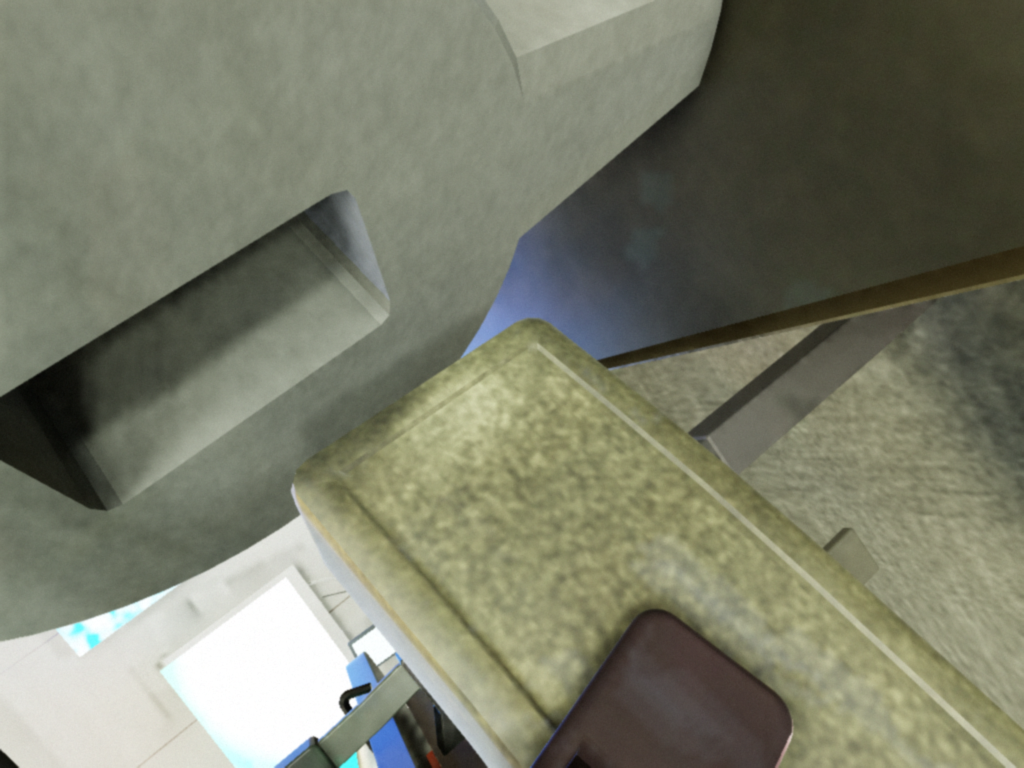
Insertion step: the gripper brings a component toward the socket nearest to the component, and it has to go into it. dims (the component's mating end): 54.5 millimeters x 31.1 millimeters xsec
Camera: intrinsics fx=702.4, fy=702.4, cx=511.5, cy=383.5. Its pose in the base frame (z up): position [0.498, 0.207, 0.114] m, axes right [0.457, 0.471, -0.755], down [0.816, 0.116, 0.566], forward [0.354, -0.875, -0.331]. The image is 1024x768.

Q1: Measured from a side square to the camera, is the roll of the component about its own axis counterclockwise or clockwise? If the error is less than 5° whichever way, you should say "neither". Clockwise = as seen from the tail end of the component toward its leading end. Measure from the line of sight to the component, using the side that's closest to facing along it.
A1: clockwise
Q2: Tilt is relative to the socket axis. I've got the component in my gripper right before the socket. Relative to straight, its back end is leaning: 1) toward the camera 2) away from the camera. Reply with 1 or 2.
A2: 1
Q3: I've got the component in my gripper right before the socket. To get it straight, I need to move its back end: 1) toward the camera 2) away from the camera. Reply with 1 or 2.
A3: 2
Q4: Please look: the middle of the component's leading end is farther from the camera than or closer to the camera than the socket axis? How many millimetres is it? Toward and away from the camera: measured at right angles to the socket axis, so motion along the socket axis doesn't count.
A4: 28.0 mm farther
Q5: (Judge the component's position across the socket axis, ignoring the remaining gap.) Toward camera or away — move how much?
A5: 28.0 mm toward the camera.
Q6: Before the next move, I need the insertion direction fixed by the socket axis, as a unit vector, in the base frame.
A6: [-0.71, -0.71, 0.00]
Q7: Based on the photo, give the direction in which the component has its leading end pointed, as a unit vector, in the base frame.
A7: [-0.66, -0.75, 0.00]
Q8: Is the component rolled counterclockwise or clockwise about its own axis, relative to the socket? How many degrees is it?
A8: 8.1° clockwise
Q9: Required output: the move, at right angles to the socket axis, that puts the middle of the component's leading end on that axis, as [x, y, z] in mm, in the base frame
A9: [-17.8, 17.8, 21.9]
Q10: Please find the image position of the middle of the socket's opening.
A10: [220, 360]
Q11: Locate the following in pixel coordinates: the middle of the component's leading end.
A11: [424, 427]
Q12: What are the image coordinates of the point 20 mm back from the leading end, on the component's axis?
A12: [496, 504]
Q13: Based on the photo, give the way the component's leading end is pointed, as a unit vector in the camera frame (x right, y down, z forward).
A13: [-0.65, -0.62, 0.43]
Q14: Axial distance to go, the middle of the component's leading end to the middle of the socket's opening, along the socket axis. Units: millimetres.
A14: 17.1 mm
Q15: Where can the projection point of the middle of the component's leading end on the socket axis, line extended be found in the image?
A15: [282, 439]
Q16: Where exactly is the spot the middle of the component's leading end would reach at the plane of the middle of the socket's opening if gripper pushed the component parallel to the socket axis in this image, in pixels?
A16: [369, 365]
